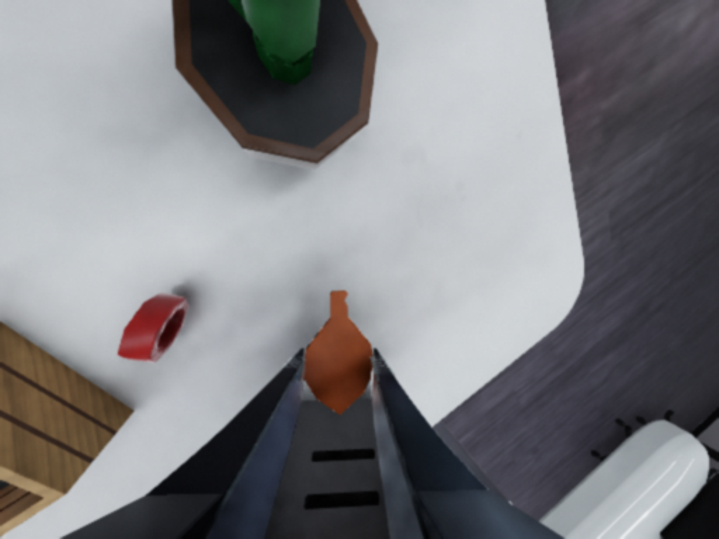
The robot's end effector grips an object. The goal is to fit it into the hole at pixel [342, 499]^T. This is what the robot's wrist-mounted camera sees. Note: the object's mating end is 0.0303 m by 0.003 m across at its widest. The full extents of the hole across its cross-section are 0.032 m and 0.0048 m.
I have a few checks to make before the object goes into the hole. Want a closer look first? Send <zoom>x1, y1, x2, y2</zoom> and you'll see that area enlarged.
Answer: <zoom>160, 239, 460, 539</zoom>
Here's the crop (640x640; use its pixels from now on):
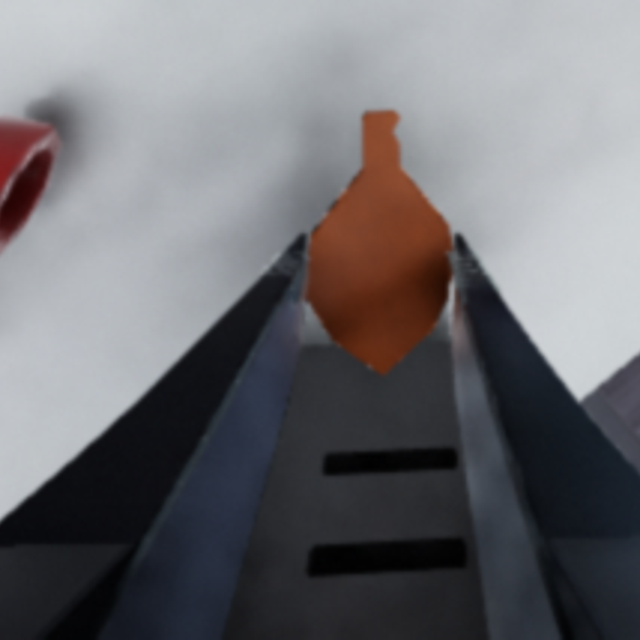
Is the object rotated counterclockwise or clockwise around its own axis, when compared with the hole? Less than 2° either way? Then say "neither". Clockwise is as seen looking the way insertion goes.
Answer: counterclockwise
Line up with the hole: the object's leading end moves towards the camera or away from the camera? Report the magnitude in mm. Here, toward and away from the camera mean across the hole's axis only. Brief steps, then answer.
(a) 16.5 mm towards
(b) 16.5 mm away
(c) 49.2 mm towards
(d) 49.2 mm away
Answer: Leading end at [382, 371], hole at [387, 556]
Gap along the axis ≈ 28.3 mm
Pushed straight in, it lands at [386, 464]
Its miss has a component of 91.0 px away from the camera
Scale that way ≈ 5.51 px/mm
Offset = 91.0 / 5.51 = 16.5 mm
Final answer: a
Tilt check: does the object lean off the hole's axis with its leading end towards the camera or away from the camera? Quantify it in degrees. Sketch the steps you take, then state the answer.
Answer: Leading end at [382, 371]
50 mm back along its center line: [380, 145]
If it were straight, that would be at [373, 166]
The difference has a component of 27.2 px away from the camera
At about 2.24 px/mm, that's 27.2 / 2.24 = 12.1 mm
Its tail end leans asin(12.1 / 50) = 14° that way, so its leading end points towards the camera
Final answer: towards, 14°
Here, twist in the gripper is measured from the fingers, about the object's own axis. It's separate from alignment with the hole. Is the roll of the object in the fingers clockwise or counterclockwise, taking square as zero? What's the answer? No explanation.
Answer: counterclockwise
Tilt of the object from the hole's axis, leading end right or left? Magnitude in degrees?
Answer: left, 2°
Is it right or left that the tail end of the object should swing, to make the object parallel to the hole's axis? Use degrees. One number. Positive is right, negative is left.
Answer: -2
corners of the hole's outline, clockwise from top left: [310, 545], [465, 536], [468, 567], [304, 577]
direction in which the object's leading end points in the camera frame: [0.01, 1.00, 0.02]
